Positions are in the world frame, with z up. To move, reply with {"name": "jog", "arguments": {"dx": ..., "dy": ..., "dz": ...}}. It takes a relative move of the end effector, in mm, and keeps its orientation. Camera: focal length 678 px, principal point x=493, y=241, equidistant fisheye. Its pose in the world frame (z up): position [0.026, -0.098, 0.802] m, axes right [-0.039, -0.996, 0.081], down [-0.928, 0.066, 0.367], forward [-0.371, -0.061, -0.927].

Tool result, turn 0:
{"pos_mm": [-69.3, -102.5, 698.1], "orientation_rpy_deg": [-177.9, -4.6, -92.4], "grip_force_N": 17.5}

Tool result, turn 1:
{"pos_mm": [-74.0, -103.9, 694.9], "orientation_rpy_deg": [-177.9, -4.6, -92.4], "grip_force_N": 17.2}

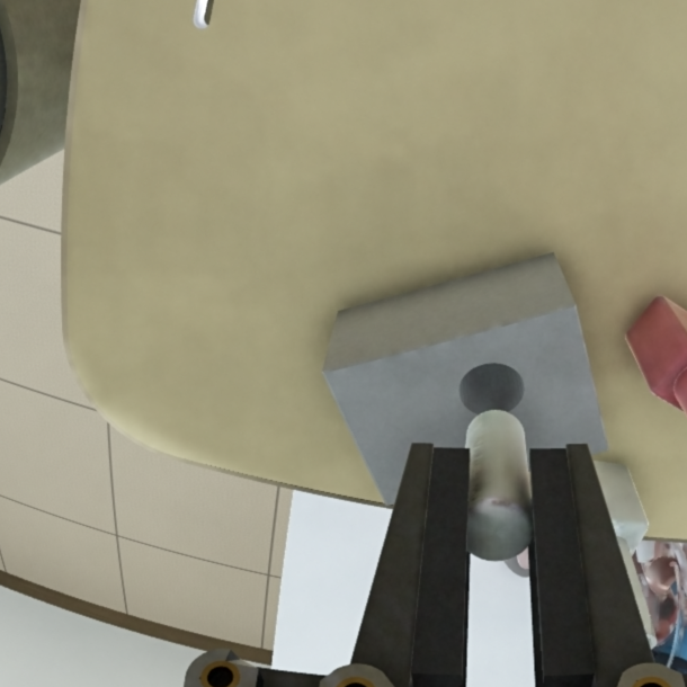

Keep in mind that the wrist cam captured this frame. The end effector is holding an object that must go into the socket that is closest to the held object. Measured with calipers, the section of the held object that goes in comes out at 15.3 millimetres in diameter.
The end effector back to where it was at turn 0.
{"name": "jog", "arguments": {"dx": 4.7, "dy": 1.4, "dz": 3.2}}
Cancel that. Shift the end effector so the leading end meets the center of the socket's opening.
{"name": "jog", "arguments": {"dx": 0.7, "dy": -0.6, "dz": -19.4}}
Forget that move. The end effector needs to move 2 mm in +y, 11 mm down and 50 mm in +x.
{"name": "jog", "arguments": {"dx": 50.0, "dy": 2.0, "dz": -11.0}}
